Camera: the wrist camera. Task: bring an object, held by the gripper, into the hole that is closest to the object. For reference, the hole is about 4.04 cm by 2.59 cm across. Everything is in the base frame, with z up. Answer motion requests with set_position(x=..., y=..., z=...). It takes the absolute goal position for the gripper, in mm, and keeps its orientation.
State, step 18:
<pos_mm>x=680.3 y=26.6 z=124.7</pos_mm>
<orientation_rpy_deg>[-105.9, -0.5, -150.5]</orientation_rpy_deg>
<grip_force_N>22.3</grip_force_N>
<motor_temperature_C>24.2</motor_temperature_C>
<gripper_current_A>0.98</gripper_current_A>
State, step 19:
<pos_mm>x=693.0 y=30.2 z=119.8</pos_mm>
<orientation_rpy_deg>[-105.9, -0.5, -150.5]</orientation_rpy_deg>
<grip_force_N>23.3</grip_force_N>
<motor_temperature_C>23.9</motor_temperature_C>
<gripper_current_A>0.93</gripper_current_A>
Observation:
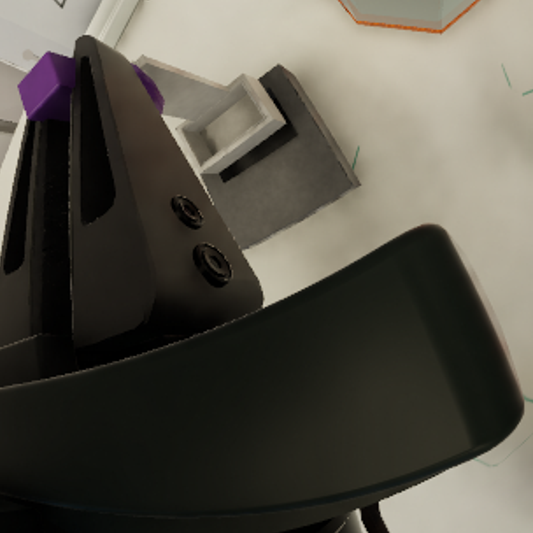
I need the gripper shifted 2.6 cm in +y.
set_position(x=693.0, y=56.2, z=119.8)
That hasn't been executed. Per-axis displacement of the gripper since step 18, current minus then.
x=12.7 y=3.6 z=-4.9
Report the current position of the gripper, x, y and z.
x=693.0 y=30.2 z=119.8
